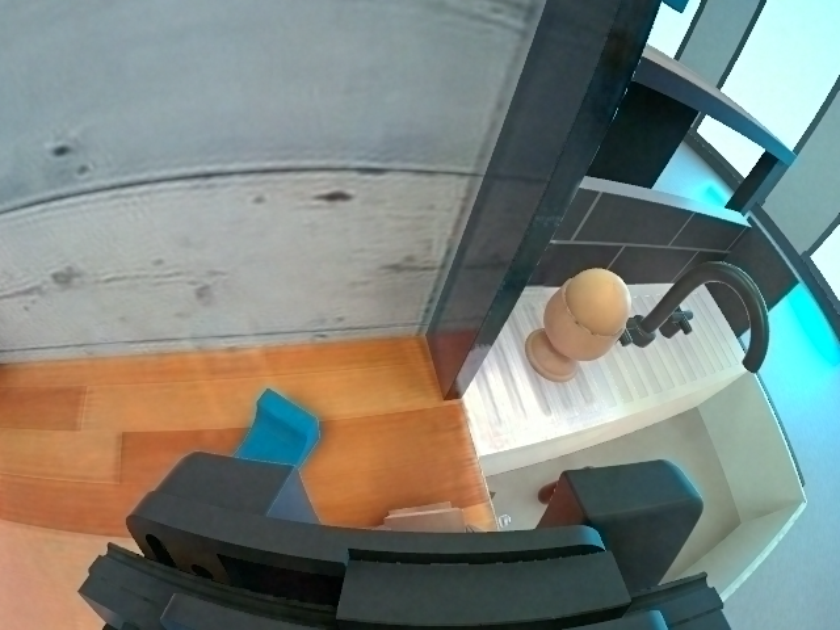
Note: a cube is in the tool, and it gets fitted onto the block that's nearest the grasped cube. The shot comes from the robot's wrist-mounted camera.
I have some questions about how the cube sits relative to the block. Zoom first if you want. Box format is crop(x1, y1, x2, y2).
crop(360, 470, 500, 610)
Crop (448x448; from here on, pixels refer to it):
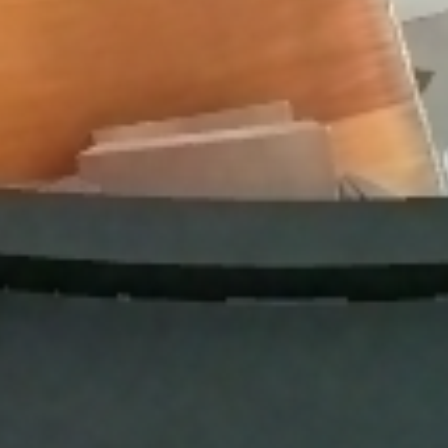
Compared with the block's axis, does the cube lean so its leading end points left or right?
Right
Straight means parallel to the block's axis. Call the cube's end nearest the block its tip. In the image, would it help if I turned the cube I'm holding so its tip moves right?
No
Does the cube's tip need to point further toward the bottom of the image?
Yes
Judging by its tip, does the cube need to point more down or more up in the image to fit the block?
down
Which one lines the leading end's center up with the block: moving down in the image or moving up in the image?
Up
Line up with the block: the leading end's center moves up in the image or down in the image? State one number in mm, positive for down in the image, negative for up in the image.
-4
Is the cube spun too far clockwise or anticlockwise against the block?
clockwise
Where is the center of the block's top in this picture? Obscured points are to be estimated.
(209, 209)
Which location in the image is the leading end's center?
(219, 231)
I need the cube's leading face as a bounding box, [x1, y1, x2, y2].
[101, 119, 338, 339]
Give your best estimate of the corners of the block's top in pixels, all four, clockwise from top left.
(88, 128), (291, 98), (330, 283), (121, 322)
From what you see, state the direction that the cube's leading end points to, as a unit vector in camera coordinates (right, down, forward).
[0.03, 0.46, 0.89]
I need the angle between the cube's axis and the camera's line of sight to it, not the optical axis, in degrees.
7 degrees
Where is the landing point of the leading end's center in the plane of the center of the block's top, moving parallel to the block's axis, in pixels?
(207, 234)
